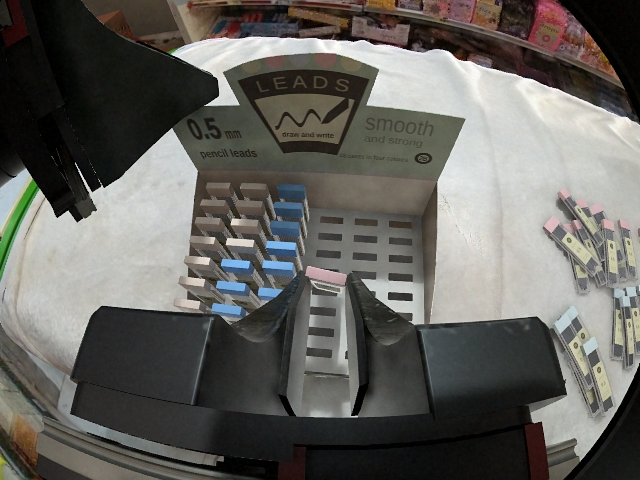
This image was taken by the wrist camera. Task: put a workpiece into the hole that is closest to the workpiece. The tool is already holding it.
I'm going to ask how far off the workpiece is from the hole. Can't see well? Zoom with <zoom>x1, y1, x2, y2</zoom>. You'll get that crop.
<zoom>280, 210, 390, 320</zoom>
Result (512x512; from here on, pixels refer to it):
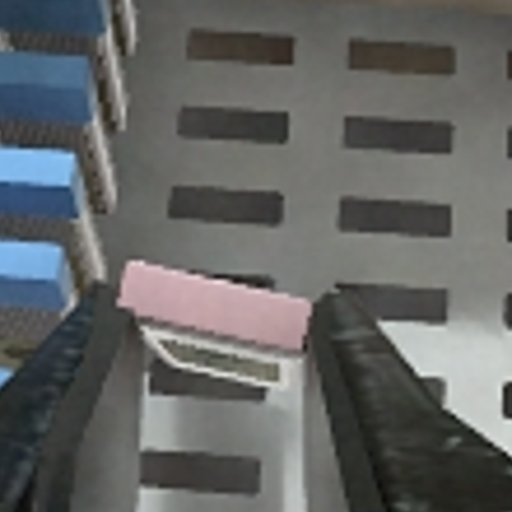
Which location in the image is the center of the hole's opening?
(208, 380)
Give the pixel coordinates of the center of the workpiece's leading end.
(235, 361)
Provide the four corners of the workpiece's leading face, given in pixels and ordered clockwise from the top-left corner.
(178, 329), (301, 356), (293, 393), (169, 365)
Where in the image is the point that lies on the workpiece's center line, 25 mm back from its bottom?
(230, 347)
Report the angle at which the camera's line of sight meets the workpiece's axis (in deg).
4
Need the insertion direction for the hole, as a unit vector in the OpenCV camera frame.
[0.05, 0.44, 0.90]
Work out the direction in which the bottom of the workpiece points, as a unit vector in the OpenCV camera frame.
[0.06, 0.22, 0.97]
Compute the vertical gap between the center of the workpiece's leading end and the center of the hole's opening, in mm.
8.1
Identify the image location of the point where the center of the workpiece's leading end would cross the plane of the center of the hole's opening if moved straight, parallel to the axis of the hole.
(236, 377)
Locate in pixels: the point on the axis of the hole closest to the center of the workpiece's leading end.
(206, 363)
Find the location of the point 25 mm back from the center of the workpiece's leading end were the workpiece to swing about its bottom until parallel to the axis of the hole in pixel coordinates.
(231, 302)
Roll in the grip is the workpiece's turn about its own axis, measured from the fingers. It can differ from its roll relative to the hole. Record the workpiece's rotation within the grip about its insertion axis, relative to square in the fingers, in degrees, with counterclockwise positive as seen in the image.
-12°
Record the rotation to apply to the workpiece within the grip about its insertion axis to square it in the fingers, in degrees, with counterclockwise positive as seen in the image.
+12°
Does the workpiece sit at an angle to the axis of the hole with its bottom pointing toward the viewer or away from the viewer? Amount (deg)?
13° away
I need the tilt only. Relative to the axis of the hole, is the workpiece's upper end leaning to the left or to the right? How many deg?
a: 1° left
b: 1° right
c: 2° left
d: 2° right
c
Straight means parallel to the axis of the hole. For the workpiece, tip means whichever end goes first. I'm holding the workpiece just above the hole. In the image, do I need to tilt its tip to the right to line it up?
No
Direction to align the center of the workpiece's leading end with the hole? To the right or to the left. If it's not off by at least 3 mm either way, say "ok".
left
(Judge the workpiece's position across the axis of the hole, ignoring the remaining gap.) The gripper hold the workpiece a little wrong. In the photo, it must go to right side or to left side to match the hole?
Left side
